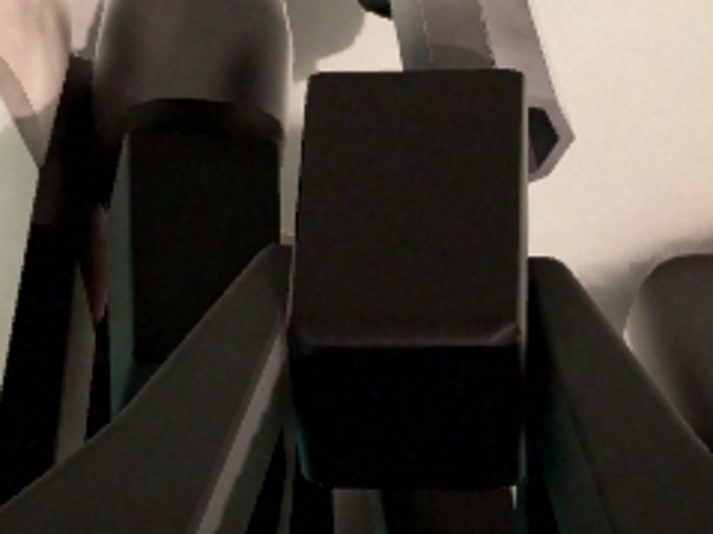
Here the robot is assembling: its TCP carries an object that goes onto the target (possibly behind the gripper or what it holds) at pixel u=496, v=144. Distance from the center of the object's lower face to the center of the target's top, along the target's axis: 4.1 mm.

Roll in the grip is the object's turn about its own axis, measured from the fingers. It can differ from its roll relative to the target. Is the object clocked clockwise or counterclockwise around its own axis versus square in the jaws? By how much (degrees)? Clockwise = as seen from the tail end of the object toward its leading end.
counterclockwise, 5°
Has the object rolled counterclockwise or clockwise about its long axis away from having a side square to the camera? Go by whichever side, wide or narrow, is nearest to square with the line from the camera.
counterclockwise
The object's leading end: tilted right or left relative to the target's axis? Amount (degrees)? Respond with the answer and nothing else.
right, 7°
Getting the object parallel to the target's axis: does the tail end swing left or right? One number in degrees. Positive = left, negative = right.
-7
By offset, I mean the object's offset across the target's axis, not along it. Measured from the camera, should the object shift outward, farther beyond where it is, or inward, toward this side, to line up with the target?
Outward
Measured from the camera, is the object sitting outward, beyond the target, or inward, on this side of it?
Inward
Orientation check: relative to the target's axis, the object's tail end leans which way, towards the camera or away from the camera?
towards
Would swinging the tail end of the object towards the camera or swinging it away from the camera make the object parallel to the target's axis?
away
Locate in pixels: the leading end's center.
[419, 160]
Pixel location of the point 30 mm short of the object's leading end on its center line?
[407, 408]
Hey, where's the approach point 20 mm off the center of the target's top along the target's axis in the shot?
[539, 320]
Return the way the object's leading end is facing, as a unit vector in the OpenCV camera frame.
[0.08, -0.47, 0.88]
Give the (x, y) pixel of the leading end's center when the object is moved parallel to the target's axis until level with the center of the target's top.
[413, 127]
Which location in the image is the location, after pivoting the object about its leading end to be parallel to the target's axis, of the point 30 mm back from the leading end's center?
[476, 463]
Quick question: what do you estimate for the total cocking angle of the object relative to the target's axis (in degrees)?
16°
